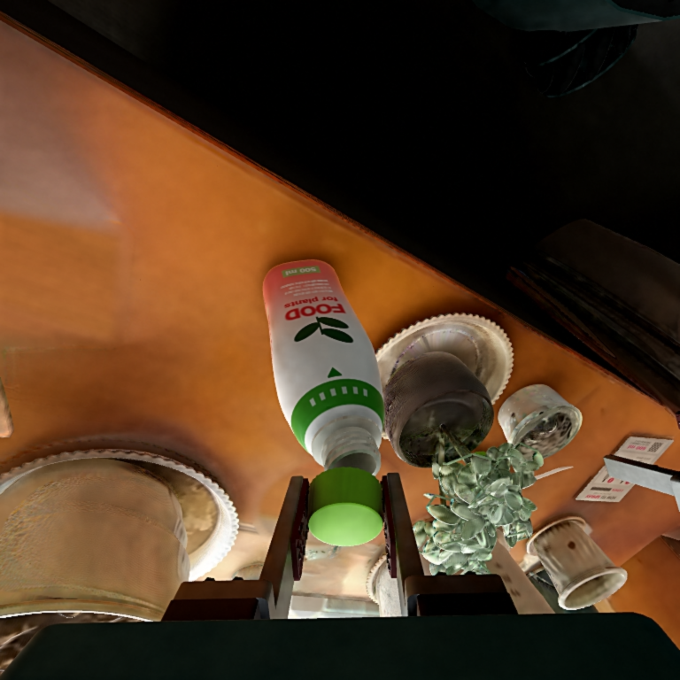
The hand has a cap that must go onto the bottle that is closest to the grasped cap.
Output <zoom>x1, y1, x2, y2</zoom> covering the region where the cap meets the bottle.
<zoom>270, 420, 400, 550</zoom>
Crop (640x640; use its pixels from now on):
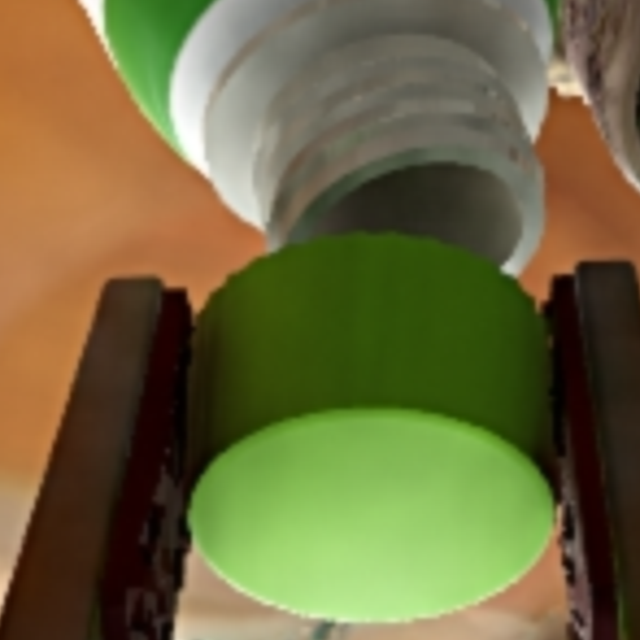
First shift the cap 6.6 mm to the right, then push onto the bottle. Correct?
Not yet. Swing the cap's tail end 12.0 degrees to the right, pivoting on its leading end. Then make that move, and push it straight on.
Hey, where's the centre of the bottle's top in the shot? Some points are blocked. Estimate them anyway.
(415, 242)
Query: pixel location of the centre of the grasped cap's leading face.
(369, 350)
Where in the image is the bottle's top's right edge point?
(545, 202)
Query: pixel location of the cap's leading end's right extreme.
(548, 328)
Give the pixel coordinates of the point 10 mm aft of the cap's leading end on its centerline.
(371, 453)
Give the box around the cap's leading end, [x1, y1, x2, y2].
[189, 232, 548, 458]
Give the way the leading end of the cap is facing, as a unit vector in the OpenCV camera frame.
[0.00, -0.55, 0.83]
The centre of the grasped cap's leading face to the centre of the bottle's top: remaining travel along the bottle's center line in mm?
9.2 mm
